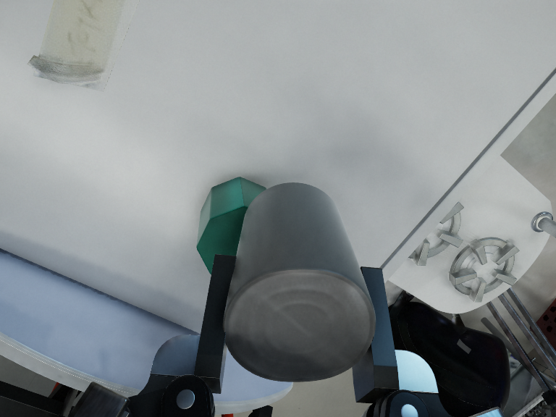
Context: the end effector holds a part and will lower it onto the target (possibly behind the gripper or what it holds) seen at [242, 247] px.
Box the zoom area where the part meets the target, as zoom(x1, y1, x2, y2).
zoom(150, 20, 480, 350)
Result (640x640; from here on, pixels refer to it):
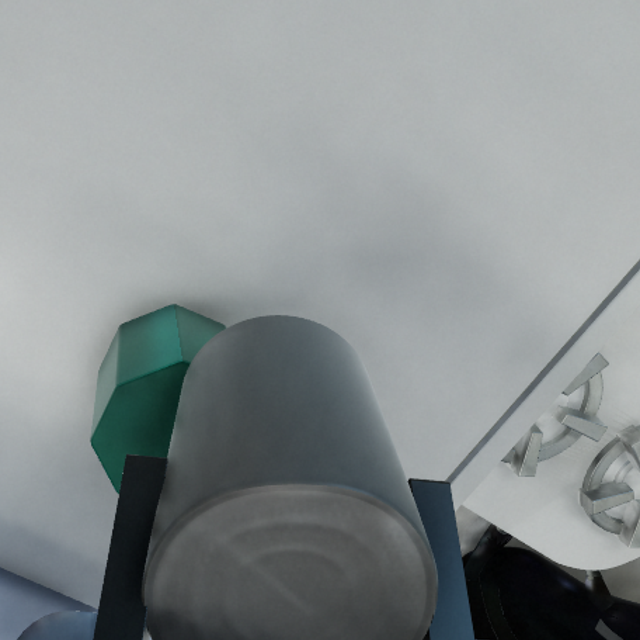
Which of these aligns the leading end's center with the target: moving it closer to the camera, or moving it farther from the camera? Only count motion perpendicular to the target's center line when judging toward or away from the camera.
Farther
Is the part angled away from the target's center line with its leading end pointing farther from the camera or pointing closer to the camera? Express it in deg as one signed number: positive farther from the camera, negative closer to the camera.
0
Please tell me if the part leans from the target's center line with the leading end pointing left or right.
Right
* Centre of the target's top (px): (179, 441)
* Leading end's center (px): (276, 402)
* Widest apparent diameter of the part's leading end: 190 px
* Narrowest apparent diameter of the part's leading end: 167 px
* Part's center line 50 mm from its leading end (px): (285, 551)
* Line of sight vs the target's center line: 30°
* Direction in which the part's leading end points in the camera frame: [0.00, -0.43, 0.90]
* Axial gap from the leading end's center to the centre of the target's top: 4.1 mm
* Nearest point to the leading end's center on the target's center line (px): (180, 450)
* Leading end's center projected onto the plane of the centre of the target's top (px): (273, 394)
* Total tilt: 9°
